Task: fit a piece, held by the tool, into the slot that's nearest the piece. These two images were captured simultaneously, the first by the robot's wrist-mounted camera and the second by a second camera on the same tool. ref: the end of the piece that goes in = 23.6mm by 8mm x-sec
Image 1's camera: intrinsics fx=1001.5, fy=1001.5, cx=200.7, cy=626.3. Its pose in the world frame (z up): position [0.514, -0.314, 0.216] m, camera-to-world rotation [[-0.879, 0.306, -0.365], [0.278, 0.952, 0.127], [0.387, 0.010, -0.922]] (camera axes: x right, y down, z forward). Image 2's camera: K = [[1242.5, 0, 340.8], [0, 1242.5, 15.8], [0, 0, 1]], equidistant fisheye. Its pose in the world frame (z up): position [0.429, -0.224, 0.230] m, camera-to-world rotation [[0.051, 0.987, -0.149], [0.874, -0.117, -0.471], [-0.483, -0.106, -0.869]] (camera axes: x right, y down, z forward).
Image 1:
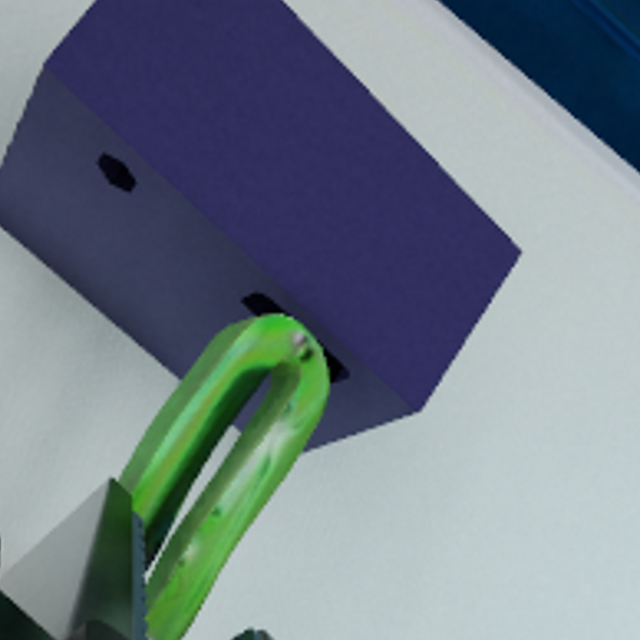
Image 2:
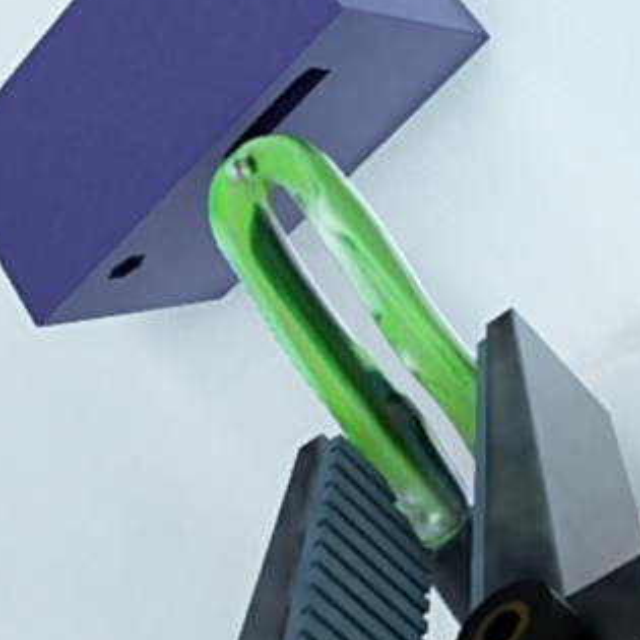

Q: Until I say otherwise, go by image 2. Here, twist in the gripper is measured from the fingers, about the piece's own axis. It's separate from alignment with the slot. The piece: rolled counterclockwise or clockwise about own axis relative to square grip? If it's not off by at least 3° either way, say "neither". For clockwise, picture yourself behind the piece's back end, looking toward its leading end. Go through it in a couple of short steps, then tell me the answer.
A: Across its leading end, its midline runs from (216, 175) to (269, 132)
Square in the fingers, that would run from (219, 176) to (266, 132)
So it's rolled about 8° clockwise
Answer: Clockwise

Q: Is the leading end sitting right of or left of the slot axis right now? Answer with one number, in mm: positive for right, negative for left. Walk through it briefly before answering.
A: Leading end at (242, 154), slot at (274, 115)
Gap along the axis ≈ 6.3 mm
Pushed straight in, it lands at (222, 125)
Its miss has a component of 48.1 px left
Scale that way ≈ 5.96 px/mm
Offset = 48.1 / 5.96 = 8.1 mm
Answer: -8.1

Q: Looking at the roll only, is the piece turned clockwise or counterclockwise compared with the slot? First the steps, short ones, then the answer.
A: Across its leading end, its midline runs from (216, 175) to (269, 132)
Matched to the slot, that would run from (221, 176) to (264, 131)
So it's rolled about 14° clockwise
Answer: Clockwise

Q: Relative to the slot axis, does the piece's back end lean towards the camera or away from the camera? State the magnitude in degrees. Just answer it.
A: 3° towards

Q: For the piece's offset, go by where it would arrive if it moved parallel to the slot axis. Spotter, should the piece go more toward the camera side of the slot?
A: No

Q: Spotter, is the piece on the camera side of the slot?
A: Yes
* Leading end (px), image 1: (299, 335)
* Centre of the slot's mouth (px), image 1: (297, 338)
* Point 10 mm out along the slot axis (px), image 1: (269, 378)
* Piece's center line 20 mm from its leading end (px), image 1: (241, 423)
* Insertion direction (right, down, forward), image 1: [0.54, -0.81, 0.22]
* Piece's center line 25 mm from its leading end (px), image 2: (324, 277)
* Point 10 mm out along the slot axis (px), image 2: (306, 160)
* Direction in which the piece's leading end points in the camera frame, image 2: [-0.54, -0.71, 0.45]
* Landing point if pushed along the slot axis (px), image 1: (317, 307)

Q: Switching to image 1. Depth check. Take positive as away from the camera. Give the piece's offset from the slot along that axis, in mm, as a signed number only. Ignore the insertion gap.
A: -12.7

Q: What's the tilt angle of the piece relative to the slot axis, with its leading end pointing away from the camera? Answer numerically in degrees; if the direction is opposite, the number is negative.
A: 3

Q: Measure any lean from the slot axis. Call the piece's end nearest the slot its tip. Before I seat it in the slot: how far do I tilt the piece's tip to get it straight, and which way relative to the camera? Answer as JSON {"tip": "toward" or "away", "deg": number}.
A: {"tip": "toward", "deg": 3}
